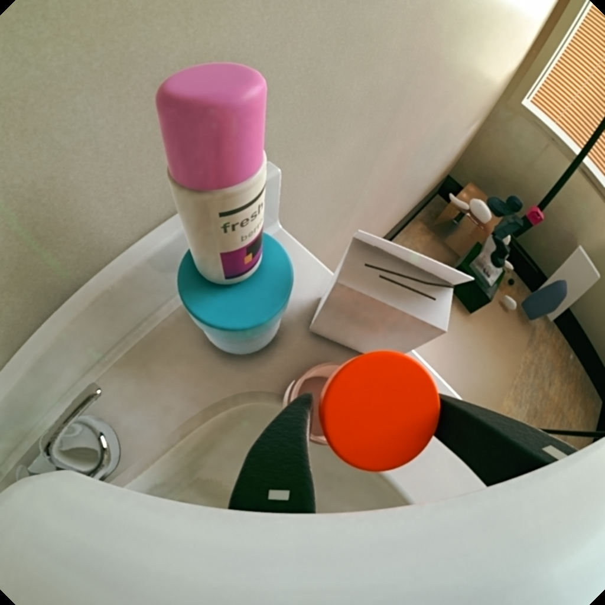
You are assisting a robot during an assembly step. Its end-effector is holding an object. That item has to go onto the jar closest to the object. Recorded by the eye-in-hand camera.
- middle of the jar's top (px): (335, 403)
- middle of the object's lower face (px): (374, 408)
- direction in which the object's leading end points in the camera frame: [-0.01, 0.26, 0.97]
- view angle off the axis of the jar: 15°

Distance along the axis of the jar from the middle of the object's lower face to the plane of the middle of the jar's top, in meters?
Unclear from nearly end-on: about 0.0300 to 0.0490 m. A side view would settle it.
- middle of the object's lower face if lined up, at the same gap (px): (353, 399)
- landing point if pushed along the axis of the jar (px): (352, 411)

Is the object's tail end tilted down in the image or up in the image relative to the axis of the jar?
down

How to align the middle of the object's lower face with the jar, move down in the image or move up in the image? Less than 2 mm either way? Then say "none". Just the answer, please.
up

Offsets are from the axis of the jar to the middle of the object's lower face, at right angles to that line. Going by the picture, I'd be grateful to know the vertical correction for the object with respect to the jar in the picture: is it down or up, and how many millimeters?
Up, 6.5 mm

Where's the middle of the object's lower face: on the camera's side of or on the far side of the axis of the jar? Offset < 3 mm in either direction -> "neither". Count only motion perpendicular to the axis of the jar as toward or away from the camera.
far side

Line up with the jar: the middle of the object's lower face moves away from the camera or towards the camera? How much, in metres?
0.0100 m towards

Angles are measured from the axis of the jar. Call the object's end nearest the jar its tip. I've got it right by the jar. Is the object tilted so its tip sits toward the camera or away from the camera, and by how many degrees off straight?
Tip away from the camera, 9°

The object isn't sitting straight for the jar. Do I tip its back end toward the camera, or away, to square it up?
Away
